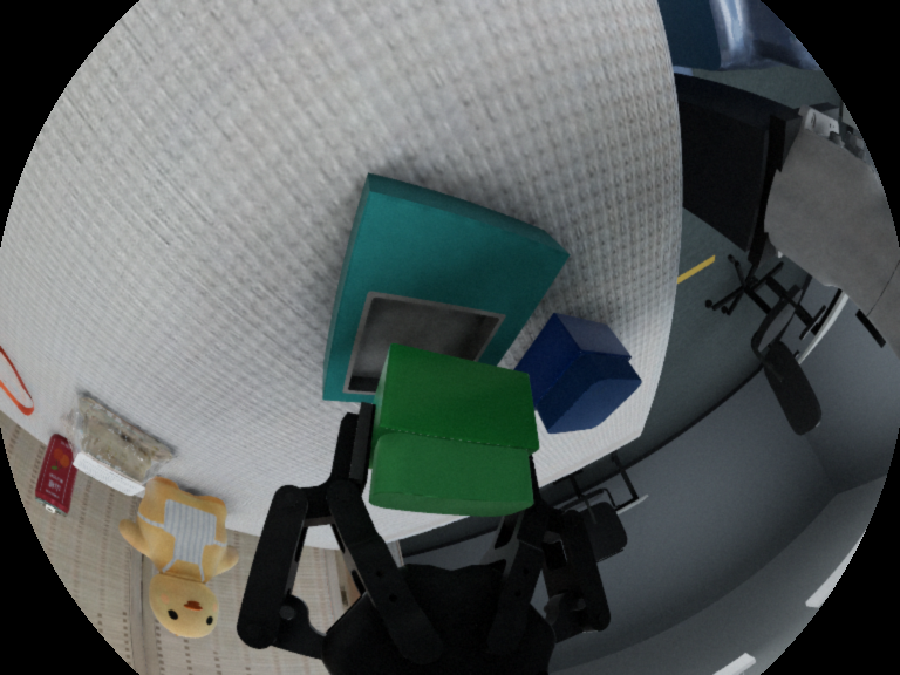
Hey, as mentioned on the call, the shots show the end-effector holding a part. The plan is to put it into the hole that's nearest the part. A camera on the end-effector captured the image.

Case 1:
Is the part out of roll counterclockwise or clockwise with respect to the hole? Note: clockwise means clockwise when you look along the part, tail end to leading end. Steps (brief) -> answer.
Across its leading end, its midline runs from [378, 384] to [498, 407]
Matched to the hole, that would run from [379, 381] to [497, 408]
So it's rolled about 4° counterclockwise
Answer: counterclockwise
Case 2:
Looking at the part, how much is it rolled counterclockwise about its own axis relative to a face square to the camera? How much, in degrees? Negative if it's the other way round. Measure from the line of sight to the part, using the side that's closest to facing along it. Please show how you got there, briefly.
Across its leading end, its midline runs from [378, 384] to [498, 407]
Square to the camera, that would run from [378, 394] to [504, 397]
So it's rolled about 18° clockwise
Answer: -18
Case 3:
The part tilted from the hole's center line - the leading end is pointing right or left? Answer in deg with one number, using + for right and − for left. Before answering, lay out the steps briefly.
Leading end at [441, 396]
50 mm back along its center line: [439, 496]
If it were straight, that would be at [469, 491]
The difference has a component of 30.2 px left
At about 2.41 px/mm, that's 30.2 / 2.41 = 12.5 mm
Its tail end leans asin(12.5 / 50) = 14° that way, so its leading end points right
Answer: 14
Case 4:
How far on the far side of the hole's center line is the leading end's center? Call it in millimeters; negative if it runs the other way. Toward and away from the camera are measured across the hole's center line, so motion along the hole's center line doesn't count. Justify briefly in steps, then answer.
Leading end at [441, 396], hole at [419, 356]
Gap along the axis ≈ 22.0 mm
Pushed straight in, it lands at [432, 364]
Its miss has a component of 10.7 px away from the camera
Scale that way ≈ 1.24 px/mm
Offset = 10.7 / 1.24 = 8.6 mm
Answer: 8.6
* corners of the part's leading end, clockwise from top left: [391, 342], [529, 373], [474, 432], [369, 413]
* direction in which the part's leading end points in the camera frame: [0.00, -0.73, 0.68]
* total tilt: 15°
